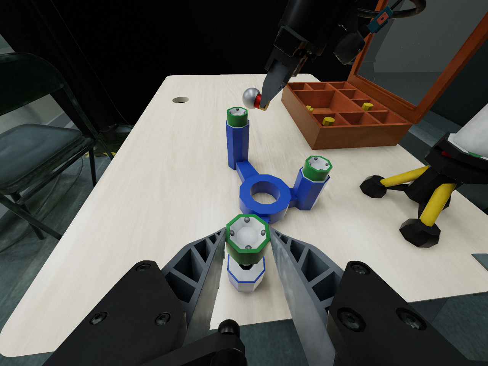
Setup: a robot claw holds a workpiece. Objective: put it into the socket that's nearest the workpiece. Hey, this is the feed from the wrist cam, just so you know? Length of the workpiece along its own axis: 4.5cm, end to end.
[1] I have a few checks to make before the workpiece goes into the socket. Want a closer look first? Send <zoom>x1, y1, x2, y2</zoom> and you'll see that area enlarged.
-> <zoom>190, 200, 290, 300</zoom>
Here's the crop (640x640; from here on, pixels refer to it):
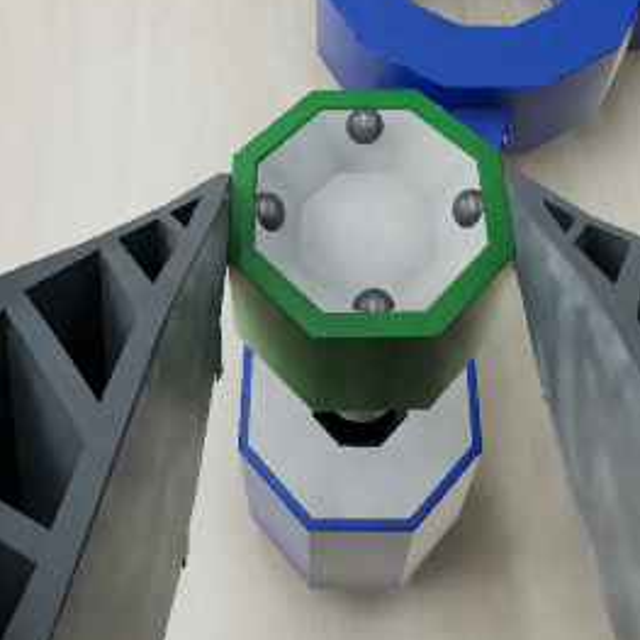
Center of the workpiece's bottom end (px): [360, 385]
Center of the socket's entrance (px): [359, 395]
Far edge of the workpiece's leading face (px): [363, 347]
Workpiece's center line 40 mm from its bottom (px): [368, 226]
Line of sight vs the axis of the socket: 18°
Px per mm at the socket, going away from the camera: 6.9
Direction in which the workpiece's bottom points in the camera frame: [-0.01, 0.74, 0.67]
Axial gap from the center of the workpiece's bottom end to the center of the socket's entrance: 19.5 mm
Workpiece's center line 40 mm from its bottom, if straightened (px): [370, 258]
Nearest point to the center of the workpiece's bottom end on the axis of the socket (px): [363, 348]
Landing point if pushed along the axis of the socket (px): [356, 430]
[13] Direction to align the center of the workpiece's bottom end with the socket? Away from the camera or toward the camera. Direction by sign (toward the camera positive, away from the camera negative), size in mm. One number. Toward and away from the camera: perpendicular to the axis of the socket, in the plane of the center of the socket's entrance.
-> -5.0
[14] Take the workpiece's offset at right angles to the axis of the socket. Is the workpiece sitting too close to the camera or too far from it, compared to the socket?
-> Too close
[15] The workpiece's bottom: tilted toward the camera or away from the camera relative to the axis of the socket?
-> Toward
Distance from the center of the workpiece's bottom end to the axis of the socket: 5.0 mm
